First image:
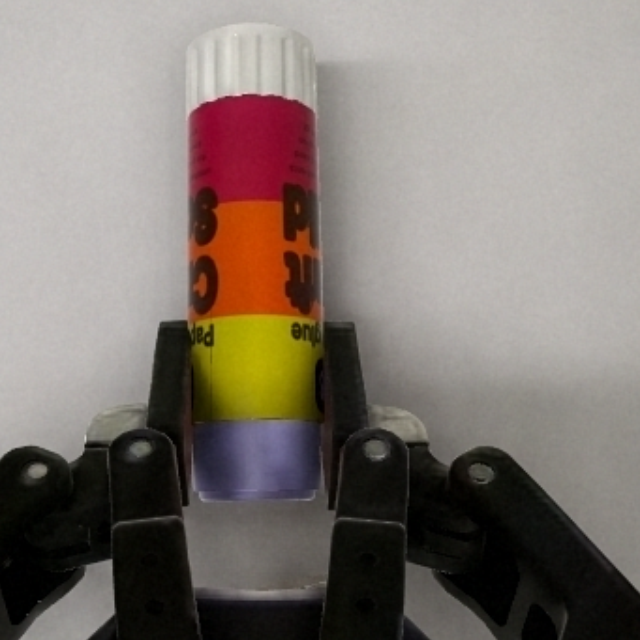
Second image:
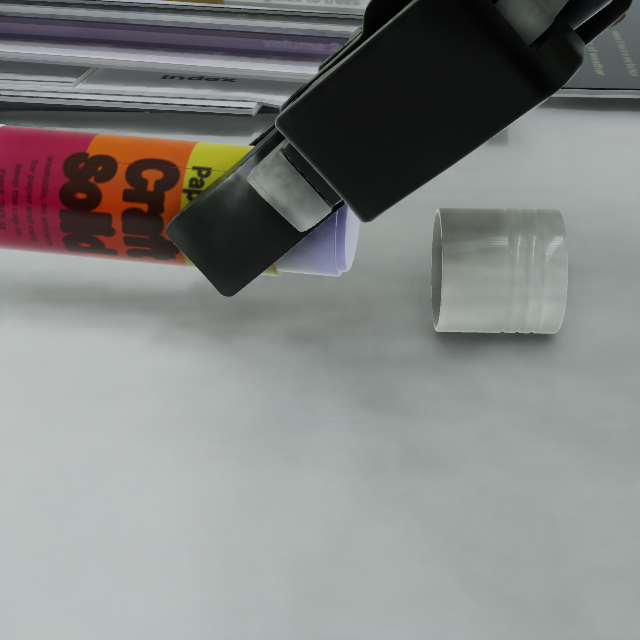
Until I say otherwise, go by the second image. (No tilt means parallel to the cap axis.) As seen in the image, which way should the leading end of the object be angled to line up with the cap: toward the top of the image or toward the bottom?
top
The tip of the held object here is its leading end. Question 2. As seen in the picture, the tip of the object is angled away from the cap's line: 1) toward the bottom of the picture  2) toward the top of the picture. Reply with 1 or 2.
1
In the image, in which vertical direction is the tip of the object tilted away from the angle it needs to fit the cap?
Down
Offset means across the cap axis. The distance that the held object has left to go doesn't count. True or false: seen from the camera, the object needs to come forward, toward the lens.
False
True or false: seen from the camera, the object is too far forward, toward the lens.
True
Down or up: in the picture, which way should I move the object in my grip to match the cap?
down
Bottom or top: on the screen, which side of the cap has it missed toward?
top
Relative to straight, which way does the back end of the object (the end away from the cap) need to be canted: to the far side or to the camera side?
Camera side
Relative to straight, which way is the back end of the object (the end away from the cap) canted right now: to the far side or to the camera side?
Far side
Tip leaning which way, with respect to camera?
Toward the camera.
